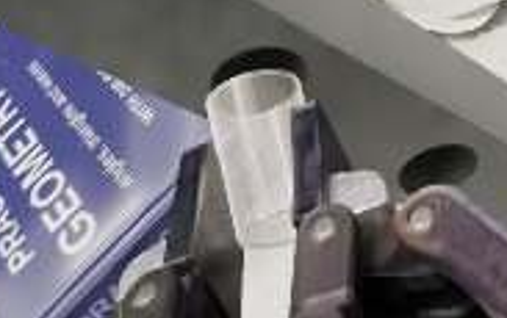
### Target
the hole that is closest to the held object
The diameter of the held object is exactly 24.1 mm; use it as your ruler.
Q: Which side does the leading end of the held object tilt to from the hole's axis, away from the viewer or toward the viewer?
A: Toward

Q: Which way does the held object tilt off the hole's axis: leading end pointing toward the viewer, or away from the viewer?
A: Toward
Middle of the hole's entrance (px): [259, 81]
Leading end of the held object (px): [253, 94]
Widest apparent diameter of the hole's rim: 99 px
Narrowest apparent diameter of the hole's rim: 64 px
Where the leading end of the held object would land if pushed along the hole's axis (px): [251, 83]
